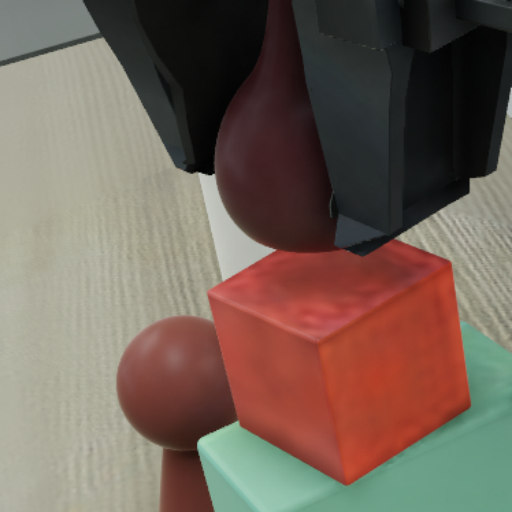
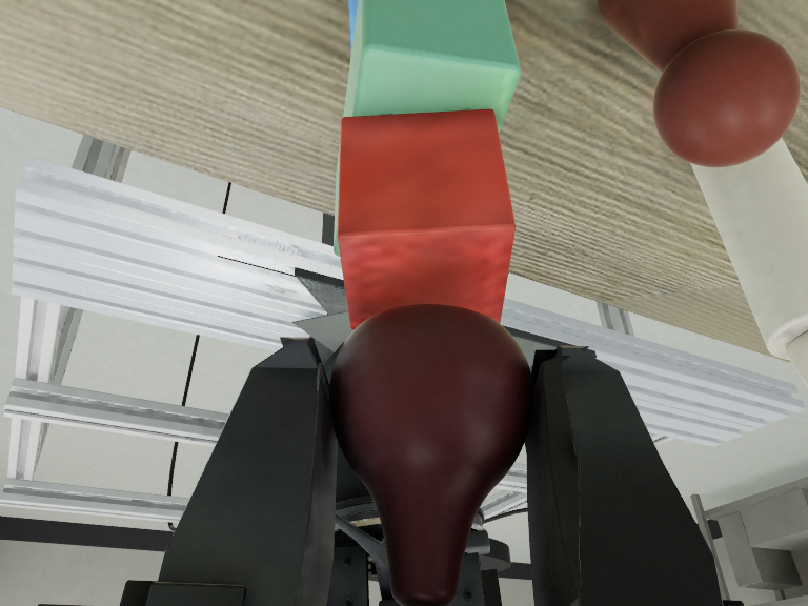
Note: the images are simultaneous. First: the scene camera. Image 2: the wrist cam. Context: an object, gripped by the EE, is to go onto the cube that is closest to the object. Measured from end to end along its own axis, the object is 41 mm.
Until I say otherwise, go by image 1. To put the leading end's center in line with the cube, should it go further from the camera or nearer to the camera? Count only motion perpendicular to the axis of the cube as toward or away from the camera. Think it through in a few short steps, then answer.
Image 1: leading end at (323, 207), cube at (324, 273)
Image 2: leading end at (432, 348), cube at (427, 286)
Let g be the gap along the axis, d the offset away from image 1's camera, and s the offset to the right in image 1
s ≈ 1.7 mm
In image 1 it looks 10.6 mm out along the axis: 0.87 g + 0.49 d = 10.6
In image 2 it looks 0.1 mm across the axis (right is positive): 0.77 d - 0.63 s = 0.1
Solving: g = 11.3 mm, d = 1.5 mm
Answer: Nearer
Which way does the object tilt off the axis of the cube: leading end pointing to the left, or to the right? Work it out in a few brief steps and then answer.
Leading end at (323, 207)
10 mm back along its center line: (318, 153)
If it were straight, that would be at (313, 152)
The difference has a component of 4.2 px to the right
At about 6.49 px/mm, that's 4.2 / 6.49 = 0.6 mm
Its tail end leans asin(0.6 / 10) = 3° that way, so its leading end points to the left
Answer: Left
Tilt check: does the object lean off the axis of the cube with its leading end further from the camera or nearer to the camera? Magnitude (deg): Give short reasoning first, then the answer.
Leading end at (323, 207)
10 mm back along its center line: (318, 153)
If it were straight, that would be at (313, 152)
The difference has a component of 1.7 px nearer to the camera
At about 2.61 px/mm, that's 1.7 / 2.61 = 0.7 mm
Its tail end leans asin(0.7 / 10) = 4° that way, so its leading end points further from the camera
Answer: Further, 4 degrees
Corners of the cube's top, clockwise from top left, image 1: (201, 287), (335, 213), (457, 258), (313, 342)
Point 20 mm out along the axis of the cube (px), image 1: (305, 165)
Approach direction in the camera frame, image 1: [0.28, 0.81, 0.51]
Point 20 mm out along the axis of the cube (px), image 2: (434, 388)
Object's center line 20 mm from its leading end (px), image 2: (428, 462)
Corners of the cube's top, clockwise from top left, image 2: (335, 234), (522, 228), (500, 328), (350, 333)
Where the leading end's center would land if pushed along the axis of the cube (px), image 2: (428, 294)
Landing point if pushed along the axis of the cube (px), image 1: (334, 266)
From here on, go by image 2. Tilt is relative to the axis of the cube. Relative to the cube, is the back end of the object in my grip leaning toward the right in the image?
No
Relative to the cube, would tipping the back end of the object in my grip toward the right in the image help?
Yes
